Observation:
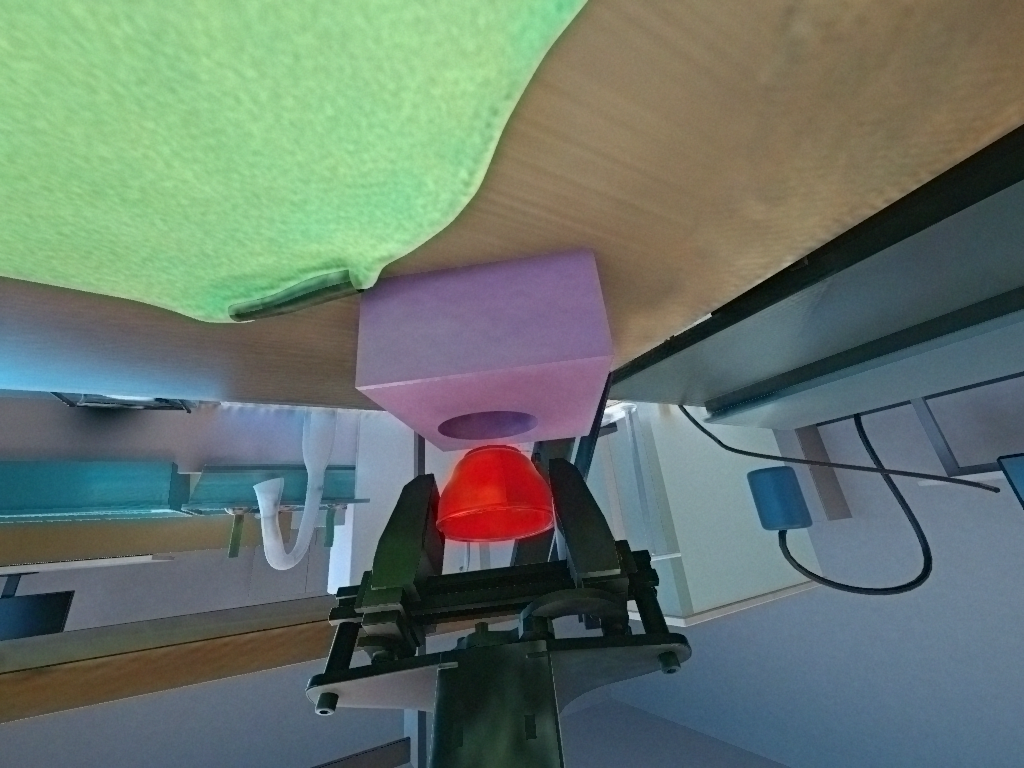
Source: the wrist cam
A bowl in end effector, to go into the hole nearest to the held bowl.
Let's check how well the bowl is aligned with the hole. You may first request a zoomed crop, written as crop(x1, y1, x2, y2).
crop(400, 390, 580, 570)
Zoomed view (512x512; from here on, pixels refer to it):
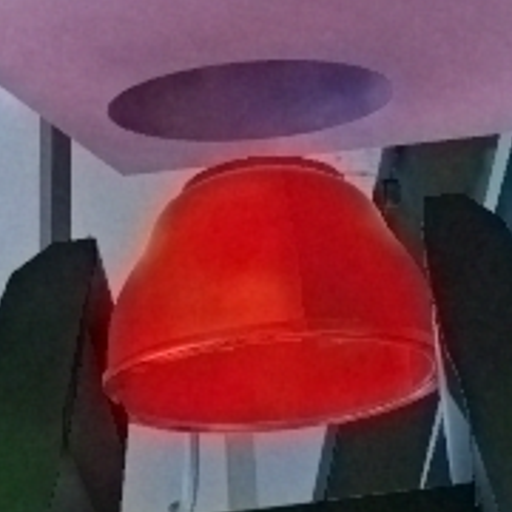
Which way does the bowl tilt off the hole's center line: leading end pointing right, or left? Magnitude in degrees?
0°
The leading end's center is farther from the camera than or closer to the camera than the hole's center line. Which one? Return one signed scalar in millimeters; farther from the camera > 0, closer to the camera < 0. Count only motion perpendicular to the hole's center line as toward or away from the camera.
-3.4
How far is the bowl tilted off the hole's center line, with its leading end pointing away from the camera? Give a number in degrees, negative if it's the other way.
13
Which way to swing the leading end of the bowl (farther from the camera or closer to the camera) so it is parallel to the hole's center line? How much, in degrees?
13° closer
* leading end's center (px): (263, 192)
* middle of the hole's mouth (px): (252, 105)
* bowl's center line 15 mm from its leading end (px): (270, 291)
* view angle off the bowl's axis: 66°
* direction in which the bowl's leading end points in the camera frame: [-0.09, -0.82, 0.57]
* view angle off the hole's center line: 74°
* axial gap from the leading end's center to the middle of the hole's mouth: 14.5 mm
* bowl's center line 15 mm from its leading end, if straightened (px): (271, 296)
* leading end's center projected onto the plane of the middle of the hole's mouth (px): (256, 98)
